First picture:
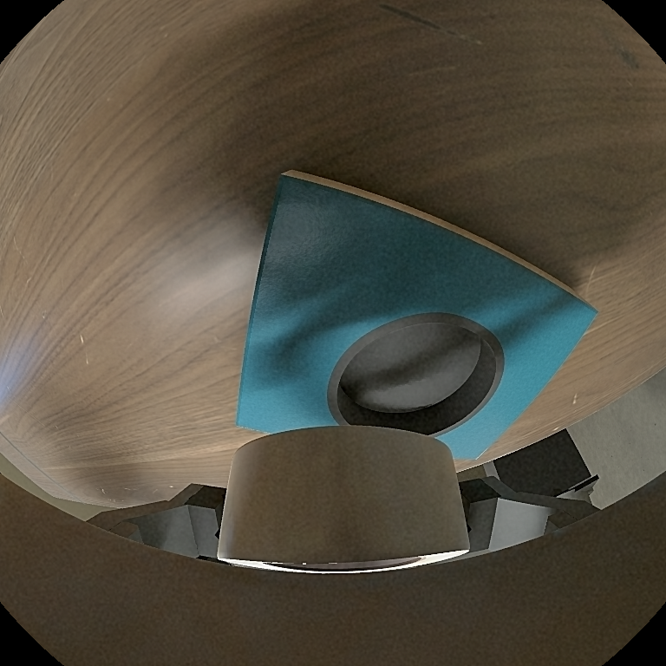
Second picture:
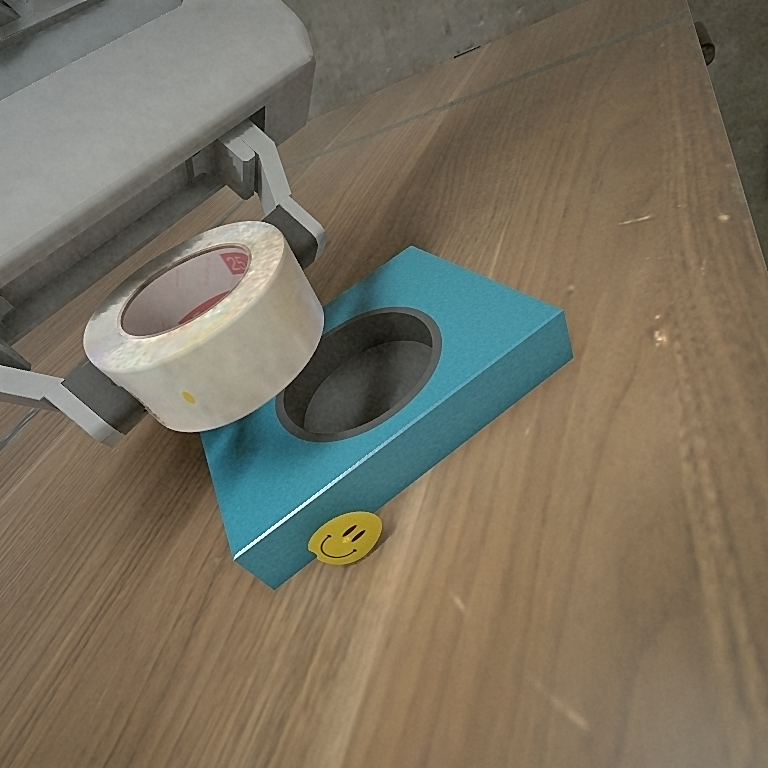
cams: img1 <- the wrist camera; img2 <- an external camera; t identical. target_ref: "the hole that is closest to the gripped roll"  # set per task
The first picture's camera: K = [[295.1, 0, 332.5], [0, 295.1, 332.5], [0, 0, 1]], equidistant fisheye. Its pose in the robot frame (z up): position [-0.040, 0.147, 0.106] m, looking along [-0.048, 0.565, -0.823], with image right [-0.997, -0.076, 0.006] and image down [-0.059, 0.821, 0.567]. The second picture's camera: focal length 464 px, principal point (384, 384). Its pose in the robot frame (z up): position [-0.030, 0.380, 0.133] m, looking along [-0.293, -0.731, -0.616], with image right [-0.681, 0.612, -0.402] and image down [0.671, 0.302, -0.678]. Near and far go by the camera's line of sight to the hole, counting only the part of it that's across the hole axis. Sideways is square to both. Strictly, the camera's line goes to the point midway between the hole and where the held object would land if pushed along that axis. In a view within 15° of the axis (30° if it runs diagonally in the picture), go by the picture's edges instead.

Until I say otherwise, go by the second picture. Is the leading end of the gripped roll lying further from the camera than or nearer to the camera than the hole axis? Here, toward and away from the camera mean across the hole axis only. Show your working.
The second picture: leading end at (237, 351), hole at (356, 366)
The first picture: leading end at (342, 477), hole at (419, 392)
Let g be the gap along the axis, d the offset away from the second picture's camera, and s the offset to the right in the second picture
s ≈ -32.7 mm
In the second picture it looks 25.9 mm out along the axis: 0.82 g + 0.56 d + 0.06 s = 25.9
In the first picture it looks 18.9 mm out along the axis: 0.75 g - 0.5 d + 0.43 s = 18.9
Solving: g = 39.0 mm, d = -7.4 mm
Answer: Nearer
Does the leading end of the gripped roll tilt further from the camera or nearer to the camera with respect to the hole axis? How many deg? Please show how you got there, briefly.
If it were straight, the gripped roll would be seen about 65° from end-on
It's seen about 58° from end-on
Its back end leans 65 - 58 = 7° nearer to the camera, so its leading end points further from the camera
Answer: 7° further
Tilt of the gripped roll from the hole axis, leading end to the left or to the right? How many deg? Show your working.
Leading end at (237, 351)
20 mm back along its center line: (202, 307)
If it were straight, that would be at (199, 305)
The difference has a component of 2.8 px to the right
At about 3.25 px/mm, that's 2.8 / 3.25 = 0.9 mm
Its back end leans asin(0.9 / 20) = 3° that way, so its leading end points to the left
Answer: 3° left
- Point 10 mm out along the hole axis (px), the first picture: (425, 410)
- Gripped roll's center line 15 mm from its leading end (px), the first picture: (343, 523)
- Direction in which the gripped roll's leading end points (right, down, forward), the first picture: [-0.01, -0.67, 0.75]
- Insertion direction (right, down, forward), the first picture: [-0.01, -0.57, 0.82]
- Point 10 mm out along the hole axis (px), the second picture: (345, 349)
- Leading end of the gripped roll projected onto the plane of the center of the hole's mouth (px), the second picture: (296, 422)
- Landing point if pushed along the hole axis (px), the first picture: (339, 389)
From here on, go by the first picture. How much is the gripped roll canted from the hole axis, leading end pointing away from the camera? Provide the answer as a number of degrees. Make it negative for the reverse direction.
-7
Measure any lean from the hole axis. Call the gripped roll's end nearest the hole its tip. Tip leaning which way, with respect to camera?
Toward the camera.
